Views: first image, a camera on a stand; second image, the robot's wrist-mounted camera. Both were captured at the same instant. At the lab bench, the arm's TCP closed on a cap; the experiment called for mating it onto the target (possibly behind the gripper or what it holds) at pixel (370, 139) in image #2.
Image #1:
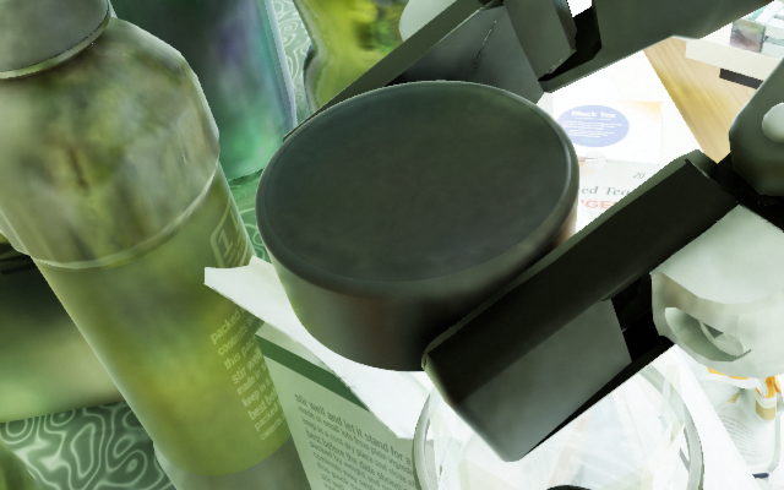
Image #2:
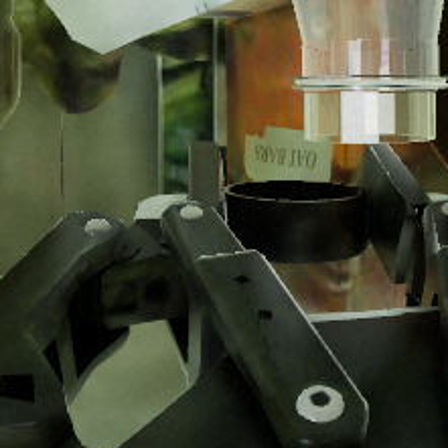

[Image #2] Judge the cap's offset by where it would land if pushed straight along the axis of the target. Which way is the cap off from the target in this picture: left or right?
left
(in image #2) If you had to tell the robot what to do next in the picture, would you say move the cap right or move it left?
I'd say move it right.
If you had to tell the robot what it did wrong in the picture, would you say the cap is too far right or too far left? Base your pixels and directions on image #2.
I'd say it's too far left.
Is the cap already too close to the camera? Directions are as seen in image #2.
No
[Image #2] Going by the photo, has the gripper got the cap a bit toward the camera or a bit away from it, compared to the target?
A bit away from the camera, 3 mm.
